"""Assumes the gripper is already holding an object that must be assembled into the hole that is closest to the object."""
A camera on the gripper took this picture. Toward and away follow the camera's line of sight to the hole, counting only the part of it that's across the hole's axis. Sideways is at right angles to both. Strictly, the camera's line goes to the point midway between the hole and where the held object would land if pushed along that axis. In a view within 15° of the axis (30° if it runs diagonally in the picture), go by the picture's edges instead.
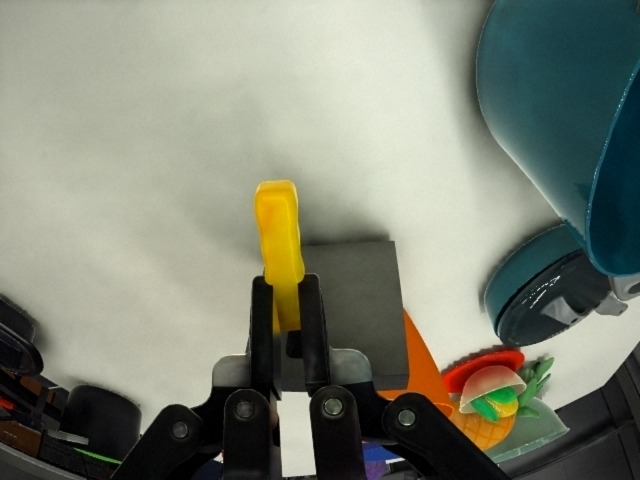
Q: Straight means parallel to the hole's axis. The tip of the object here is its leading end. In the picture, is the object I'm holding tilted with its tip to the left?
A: Yes
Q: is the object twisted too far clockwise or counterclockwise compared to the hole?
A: counterclockwise
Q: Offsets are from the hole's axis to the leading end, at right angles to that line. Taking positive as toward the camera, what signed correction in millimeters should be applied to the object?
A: -2.4 mm
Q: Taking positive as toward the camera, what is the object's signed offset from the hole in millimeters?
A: +2.4 mm
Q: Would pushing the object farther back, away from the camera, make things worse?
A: No
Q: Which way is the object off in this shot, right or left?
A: It's off to the left.
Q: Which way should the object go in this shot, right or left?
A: It should go right.
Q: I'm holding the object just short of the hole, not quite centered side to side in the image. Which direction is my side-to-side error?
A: Leftward.
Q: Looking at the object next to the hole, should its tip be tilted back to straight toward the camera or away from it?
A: Its tip should be tilted back away from the camera.
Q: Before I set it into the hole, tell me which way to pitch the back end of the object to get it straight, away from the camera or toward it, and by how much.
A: Toward the camera by 10.0°
